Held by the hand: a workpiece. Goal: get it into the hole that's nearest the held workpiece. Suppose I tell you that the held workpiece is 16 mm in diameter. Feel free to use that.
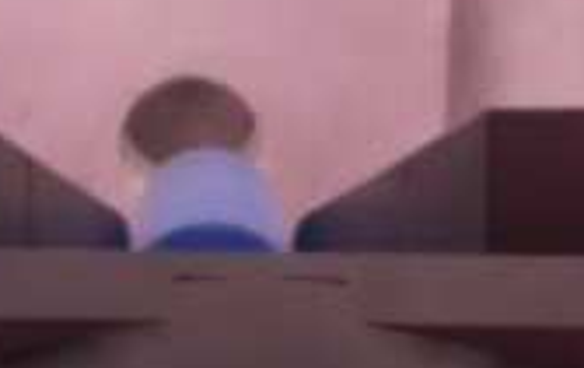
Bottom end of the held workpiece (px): [208, 219]
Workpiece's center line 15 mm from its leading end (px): [209, 243]
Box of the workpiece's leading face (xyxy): [136, 147, 281, 291]
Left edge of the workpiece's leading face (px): [136, 222]
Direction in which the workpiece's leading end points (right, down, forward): [0.04, -0.03, 1.00]
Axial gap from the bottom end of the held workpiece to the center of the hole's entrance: 20 mm
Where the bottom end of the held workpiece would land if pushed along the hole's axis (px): [205, 157]
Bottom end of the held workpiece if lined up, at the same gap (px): [192, 206]

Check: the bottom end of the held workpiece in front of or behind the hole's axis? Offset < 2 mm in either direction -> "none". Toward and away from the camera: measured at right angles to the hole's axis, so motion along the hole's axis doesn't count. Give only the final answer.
none

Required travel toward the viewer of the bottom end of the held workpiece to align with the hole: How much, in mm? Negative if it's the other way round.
2

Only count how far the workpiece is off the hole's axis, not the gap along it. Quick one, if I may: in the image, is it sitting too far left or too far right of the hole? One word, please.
right

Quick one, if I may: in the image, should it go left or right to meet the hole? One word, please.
left

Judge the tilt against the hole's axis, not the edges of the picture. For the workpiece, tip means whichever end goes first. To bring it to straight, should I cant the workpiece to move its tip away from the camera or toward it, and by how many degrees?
Tip toward the camera, 12°
